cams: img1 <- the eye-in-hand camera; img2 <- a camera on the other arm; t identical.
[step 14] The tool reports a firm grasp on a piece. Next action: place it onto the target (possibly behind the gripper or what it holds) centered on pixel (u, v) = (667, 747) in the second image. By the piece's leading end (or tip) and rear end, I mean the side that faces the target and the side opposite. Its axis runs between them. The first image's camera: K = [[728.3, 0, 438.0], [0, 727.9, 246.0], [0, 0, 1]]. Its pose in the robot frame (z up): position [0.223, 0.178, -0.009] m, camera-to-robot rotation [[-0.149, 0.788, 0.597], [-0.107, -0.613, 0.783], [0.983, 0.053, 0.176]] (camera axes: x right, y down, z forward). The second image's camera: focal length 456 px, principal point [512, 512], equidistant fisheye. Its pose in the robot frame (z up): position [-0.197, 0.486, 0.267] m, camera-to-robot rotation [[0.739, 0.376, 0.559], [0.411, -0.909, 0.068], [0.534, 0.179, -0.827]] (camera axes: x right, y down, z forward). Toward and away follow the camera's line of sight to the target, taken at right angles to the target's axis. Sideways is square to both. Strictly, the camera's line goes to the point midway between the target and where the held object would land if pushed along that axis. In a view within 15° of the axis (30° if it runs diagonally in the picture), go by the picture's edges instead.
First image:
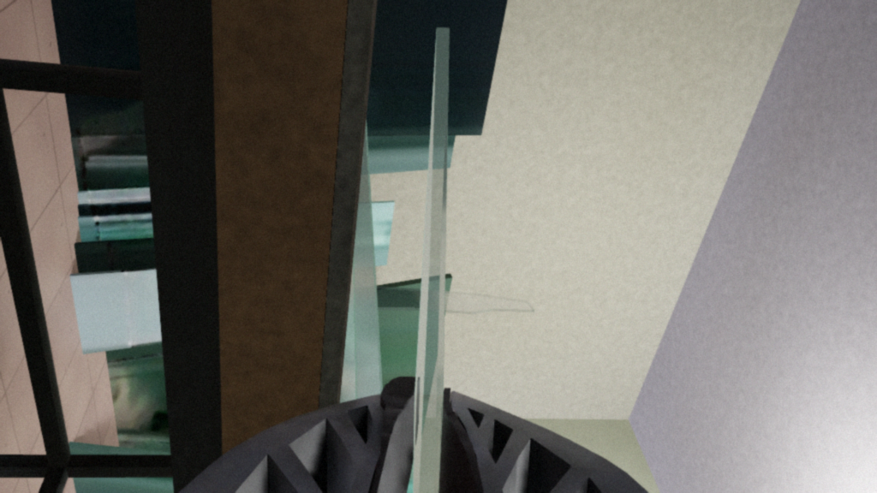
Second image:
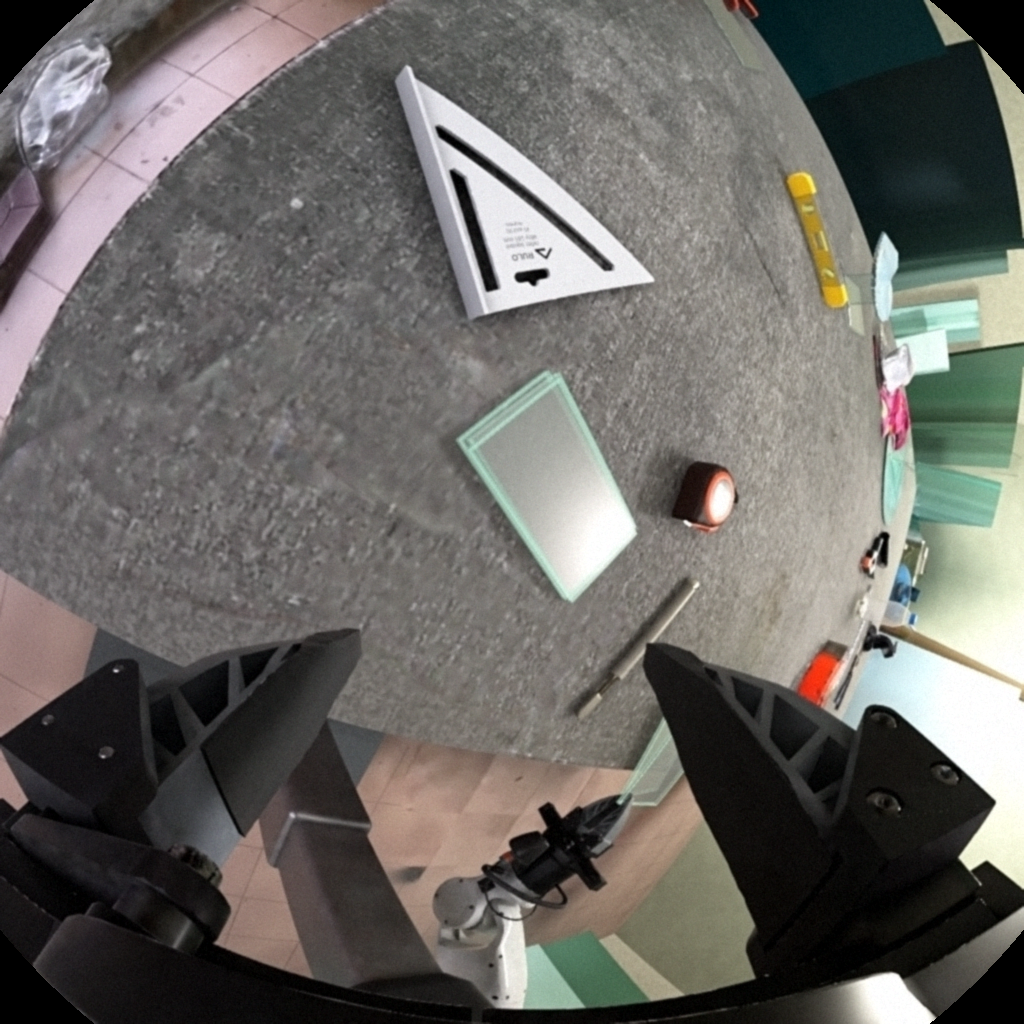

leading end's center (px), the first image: [425, 296]
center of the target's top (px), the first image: [353, 295]
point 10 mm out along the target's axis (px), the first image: [390, 296]
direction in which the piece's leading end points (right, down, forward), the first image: [-1.00, -0.03, 0.00]
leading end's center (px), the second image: [670, 759]
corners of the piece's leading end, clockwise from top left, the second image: [688, 705], [721, 714], [654, 803], [614, 803]
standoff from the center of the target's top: 17.6 mm
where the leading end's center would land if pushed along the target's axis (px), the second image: [661, 753]
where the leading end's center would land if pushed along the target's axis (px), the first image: [357, 293]

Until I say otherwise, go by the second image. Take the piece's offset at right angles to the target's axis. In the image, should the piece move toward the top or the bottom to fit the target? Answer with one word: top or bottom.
top

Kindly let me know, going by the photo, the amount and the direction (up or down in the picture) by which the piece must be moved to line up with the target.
Up, 10.4 mm

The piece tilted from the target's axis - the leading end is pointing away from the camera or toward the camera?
away

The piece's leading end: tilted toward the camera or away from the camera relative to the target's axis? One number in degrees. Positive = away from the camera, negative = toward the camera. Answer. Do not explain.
5

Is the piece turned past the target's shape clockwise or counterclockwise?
clockwise

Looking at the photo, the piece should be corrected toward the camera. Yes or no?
No

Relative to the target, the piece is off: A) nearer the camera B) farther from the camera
A

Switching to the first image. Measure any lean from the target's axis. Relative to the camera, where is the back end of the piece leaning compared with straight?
Toward the camera

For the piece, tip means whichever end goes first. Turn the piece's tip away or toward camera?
toward

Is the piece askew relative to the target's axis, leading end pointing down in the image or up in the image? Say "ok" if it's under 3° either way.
ok
